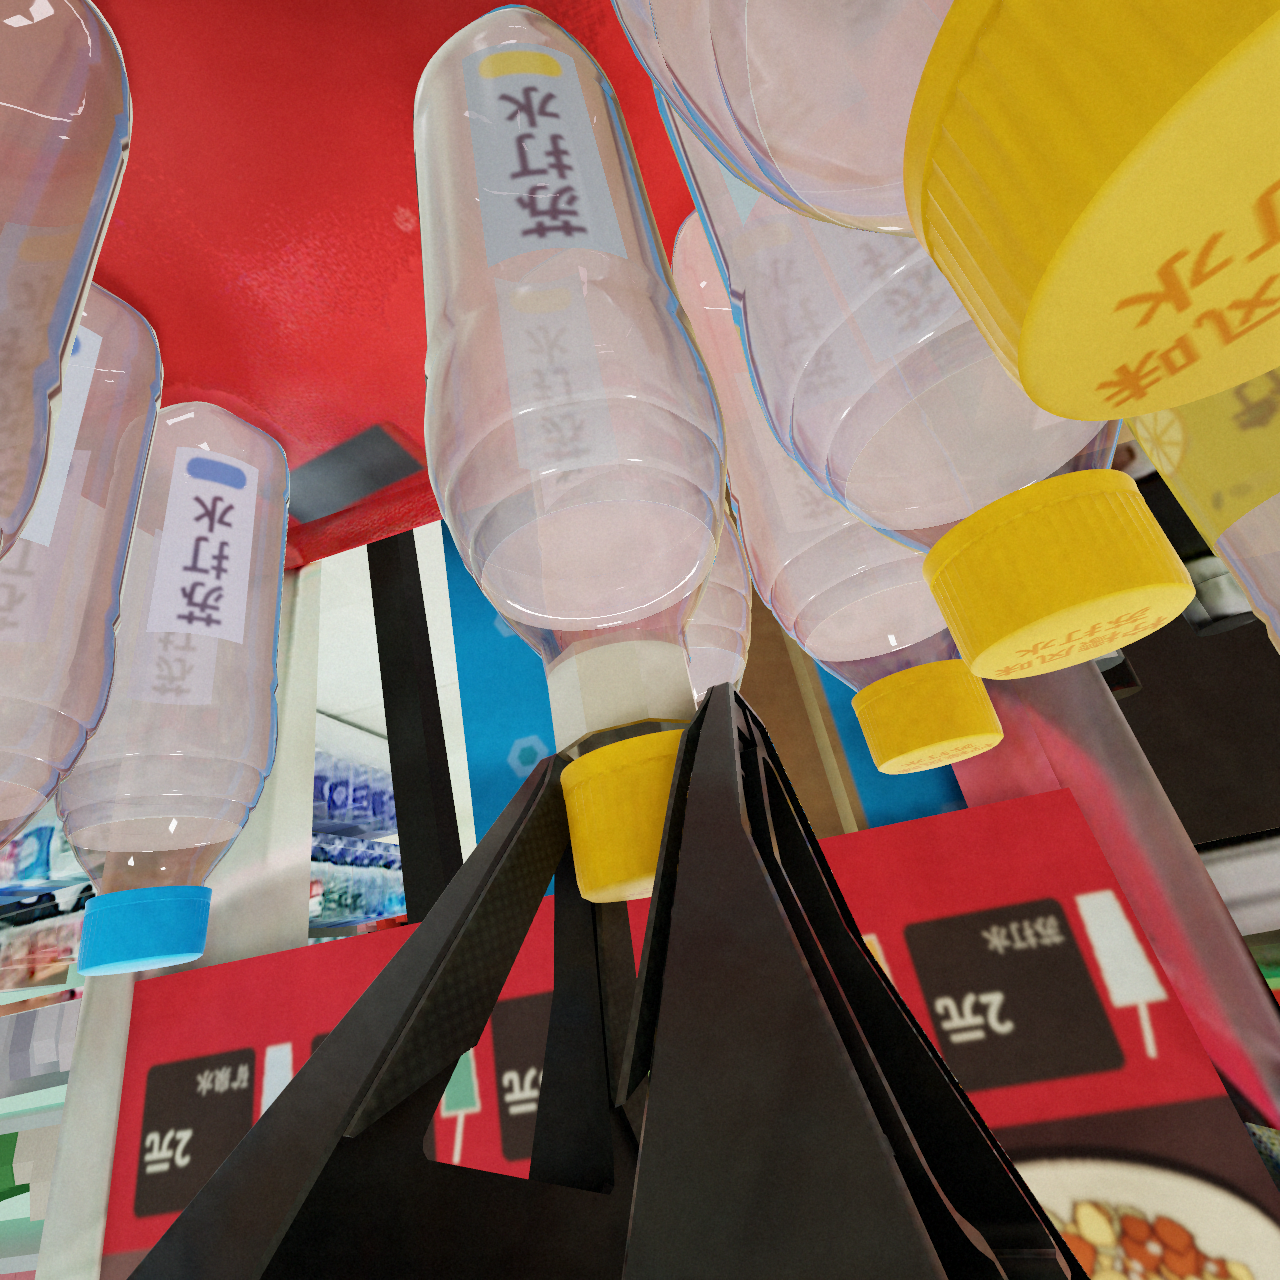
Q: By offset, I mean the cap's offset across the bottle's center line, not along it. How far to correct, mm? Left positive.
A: 3 mm
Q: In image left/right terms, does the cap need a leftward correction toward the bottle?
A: Yes
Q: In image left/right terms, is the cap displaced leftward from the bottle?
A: No
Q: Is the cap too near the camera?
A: Yes
